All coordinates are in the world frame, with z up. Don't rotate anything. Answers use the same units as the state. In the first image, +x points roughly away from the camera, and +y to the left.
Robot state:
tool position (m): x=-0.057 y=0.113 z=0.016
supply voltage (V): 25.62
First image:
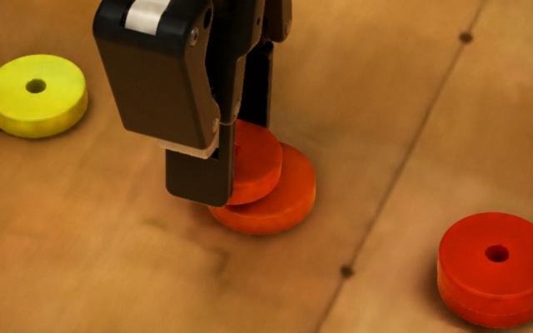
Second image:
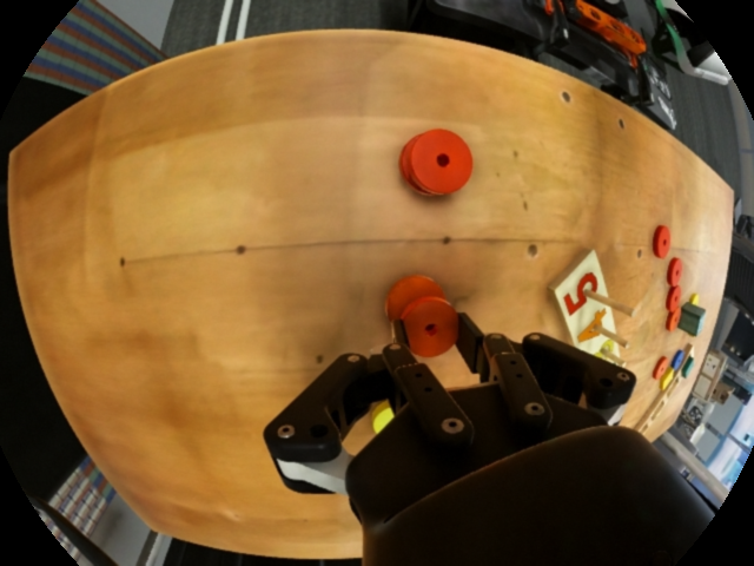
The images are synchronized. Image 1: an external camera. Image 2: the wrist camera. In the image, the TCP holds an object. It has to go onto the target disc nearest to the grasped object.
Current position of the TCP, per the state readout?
x=-0.057 y=0.113 z=0.016
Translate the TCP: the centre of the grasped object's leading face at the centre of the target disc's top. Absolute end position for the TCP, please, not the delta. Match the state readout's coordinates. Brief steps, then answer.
Now at x=-0.057 y=0.113 z=0.016
Move by x=0.001 y=-0.011 z=-0.005
x: -0.057 + 0.001 = -0.056
y: 0.113 - 0.011 = 0.102
z: 0.016 - 0.005 = 0.011
Answer: x=-0.056 y=0.102 z=0.011
